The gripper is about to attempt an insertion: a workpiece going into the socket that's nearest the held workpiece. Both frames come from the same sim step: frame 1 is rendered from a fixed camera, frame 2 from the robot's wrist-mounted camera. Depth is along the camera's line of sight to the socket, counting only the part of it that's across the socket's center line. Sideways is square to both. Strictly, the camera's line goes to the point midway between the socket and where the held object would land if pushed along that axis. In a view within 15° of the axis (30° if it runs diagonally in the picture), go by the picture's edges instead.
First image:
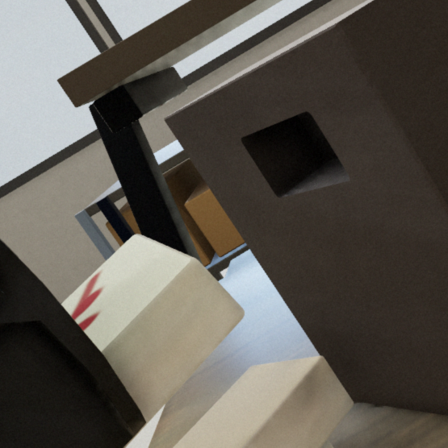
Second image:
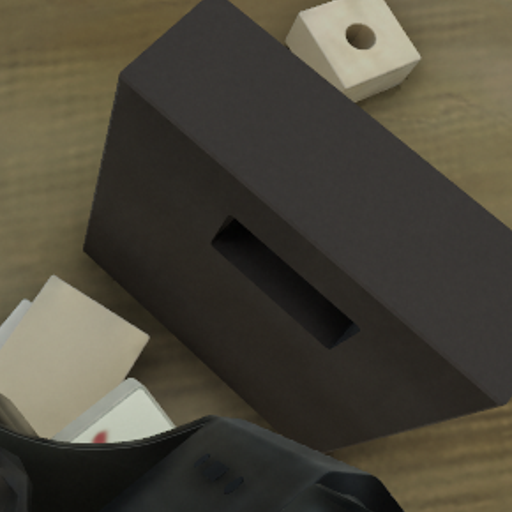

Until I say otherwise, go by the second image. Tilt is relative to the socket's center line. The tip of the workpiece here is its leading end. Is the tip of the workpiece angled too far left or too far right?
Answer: Too far right
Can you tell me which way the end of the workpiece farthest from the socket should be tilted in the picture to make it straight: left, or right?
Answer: Right
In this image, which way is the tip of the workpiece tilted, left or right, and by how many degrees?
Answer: Right, 7.0 degrees
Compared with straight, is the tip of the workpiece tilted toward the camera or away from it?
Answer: The tip is tilted 10.5° toward the camera.
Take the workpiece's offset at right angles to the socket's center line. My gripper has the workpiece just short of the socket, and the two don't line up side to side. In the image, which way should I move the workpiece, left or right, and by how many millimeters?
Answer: Left, 6.2 mm
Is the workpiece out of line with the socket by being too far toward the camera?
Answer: No
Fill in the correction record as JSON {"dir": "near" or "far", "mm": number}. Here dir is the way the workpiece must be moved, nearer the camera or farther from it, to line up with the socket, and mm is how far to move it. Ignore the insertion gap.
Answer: {"dir": "near", "mm": 4.7}
